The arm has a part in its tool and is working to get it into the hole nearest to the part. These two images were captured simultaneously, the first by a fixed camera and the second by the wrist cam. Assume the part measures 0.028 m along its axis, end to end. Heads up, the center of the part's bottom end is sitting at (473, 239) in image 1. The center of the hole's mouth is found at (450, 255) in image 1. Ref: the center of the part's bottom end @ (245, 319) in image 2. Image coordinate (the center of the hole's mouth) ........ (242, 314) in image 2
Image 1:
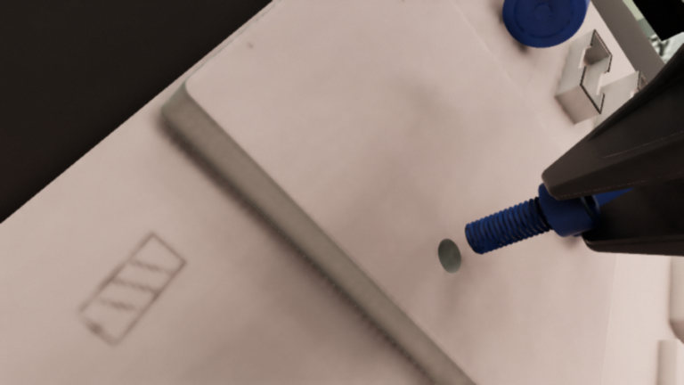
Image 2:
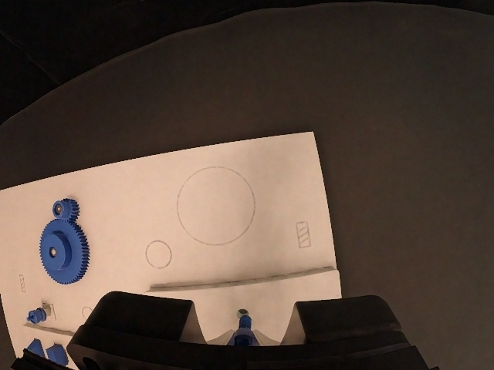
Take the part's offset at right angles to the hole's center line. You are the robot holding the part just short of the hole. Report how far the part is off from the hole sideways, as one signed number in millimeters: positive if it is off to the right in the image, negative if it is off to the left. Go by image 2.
+2.7 mm
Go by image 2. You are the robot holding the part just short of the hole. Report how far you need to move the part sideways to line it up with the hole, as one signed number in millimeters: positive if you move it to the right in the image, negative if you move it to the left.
-2.7 mm
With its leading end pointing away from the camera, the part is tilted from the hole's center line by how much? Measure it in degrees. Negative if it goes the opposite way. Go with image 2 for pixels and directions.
-10.5
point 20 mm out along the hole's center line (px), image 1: (517, 239)
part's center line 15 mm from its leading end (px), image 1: (530, 218)
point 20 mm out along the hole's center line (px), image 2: (240, 324)
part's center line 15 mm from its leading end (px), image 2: (244, 331)
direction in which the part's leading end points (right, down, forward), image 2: [0.05, -0.02, 1.00]
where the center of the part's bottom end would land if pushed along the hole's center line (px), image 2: (246, 315)
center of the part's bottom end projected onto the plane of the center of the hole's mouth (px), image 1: (446, 246)
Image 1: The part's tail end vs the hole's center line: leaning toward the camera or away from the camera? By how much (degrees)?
away, 9.4°
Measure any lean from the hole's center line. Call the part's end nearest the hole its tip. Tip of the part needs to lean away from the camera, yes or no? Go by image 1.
Yes
